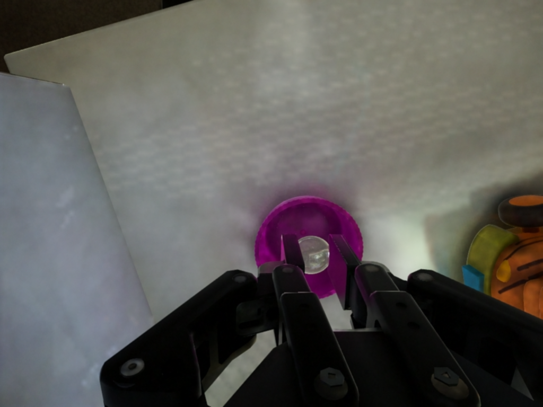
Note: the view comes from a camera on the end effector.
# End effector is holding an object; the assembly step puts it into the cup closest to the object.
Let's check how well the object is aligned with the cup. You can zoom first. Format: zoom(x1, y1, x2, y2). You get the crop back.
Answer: zoom(220, 170, 400, 350)
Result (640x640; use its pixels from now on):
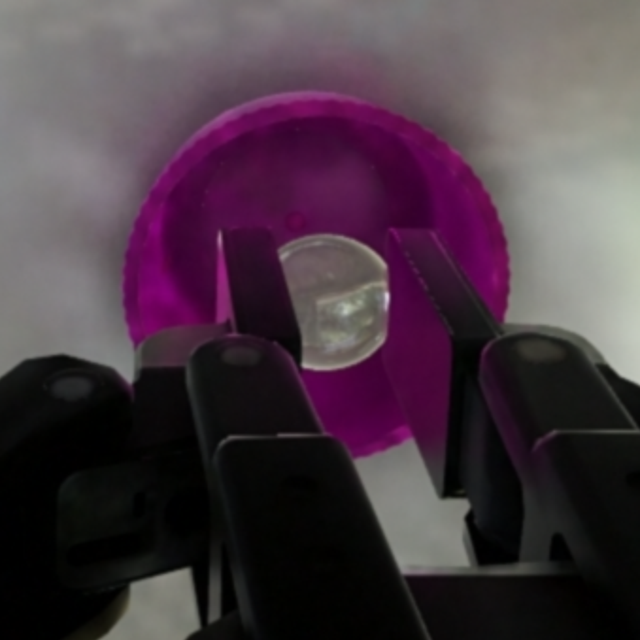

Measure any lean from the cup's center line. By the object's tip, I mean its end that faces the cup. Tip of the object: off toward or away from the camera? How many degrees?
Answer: Toward, 3°

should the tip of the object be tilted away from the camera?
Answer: yes
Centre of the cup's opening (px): (317, 290)
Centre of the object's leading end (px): (321, 295)
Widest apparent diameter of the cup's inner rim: 359 px
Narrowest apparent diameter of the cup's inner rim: 333 px
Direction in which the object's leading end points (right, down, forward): [-0.04, -0.28, 0.96]
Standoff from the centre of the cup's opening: 0.30 cm
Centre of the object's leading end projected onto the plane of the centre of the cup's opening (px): (319, 287)
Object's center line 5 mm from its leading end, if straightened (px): (325, 308)
